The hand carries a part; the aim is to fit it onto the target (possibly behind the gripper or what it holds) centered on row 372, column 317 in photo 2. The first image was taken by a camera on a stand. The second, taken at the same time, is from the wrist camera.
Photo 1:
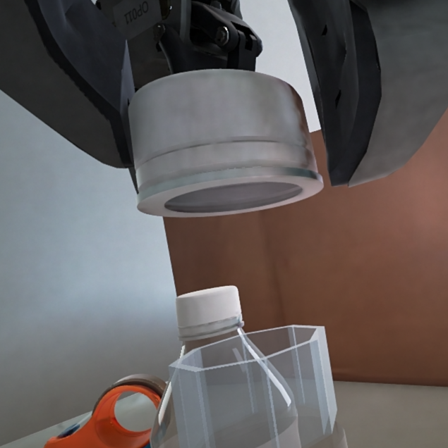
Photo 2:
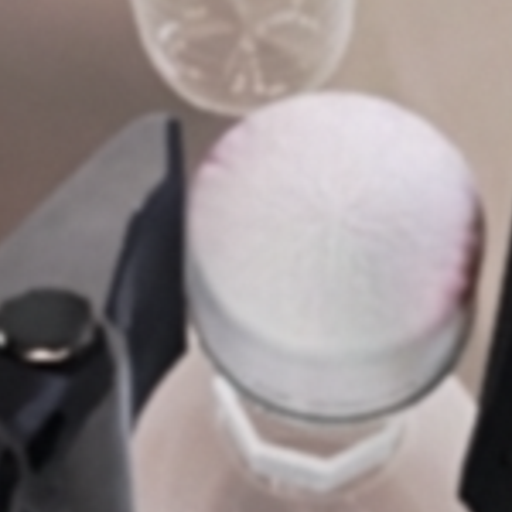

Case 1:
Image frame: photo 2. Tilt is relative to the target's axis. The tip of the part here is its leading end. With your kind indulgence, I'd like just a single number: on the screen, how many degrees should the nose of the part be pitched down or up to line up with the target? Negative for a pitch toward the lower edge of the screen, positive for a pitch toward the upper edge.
+5.7°
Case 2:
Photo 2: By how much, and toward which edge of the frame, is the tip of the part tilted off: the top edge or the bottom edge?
5.7° toward the bottom edge
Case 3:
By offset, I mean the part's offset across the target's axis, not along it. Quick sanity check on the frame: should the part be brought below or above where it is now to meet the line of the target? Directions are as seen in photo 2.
Below
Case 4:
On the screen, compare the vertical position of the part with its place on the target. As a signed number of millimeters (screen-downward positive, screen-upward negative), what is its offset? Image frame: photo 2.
-2.8 mm
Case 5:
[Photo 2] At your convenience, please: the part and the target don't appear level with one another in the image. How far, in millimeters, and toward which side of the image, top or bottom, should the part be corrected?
Toward the bottom, 2.8 mm
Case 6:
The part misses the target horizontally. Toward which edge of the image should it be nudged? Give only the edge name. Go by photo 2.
left
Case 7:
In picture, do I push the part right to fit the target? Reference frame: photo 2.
No
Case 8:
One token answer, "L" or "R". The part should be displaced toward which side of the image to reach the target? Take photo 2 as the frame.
L
